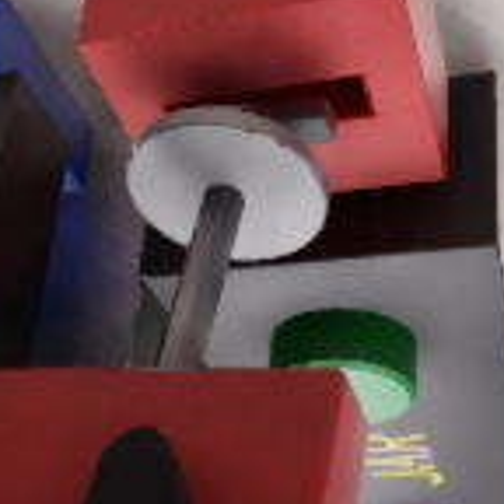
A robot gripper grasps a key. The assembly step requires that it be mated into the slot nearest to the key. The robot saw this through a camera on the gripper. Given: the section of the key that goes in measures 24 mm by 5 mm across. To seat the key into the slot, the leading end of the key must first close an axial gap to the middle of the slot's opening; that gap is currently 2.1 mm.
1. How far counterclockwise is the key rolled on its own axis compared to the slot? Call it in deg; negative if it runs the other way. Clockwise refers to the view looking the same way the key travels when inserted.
2

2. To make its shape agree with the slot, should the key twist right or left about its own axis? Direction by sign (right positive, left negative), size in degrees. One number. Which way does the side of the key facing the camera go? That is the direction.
2

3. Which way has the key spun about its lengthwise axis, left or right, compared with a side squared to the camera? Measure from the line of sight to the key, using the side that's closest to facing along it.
Left

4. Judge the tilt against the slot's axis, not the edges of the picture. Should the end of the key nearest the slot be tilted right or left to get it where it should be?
left

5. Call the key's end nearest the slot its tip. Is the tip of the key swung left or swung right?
It's swung right.

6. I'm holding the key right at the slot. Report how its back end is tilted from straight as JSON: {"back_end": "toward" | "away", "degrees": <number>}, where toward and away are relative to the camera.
{"back_end": "toward", "degrees": 5}

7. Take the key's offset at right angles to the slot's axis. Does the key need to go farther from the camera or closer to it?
Farther from the camera, by 2 mm.

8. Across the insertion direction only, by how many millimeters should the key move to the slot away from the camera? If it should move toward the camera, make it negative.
+2 mm
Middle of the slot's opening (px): [268, 110]
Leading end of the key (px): [248, 112]
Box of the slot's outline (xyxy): [166, 76, 373, 141]
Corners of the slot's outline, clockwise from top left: [166, 106], [361, 76], [373, 115], [185, 141]
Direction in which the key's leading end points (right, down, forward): [0.24, -0.84, 0.49]
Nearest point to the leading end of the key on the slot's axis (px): [267, 123]
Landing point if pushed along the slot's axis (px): [249, 99]
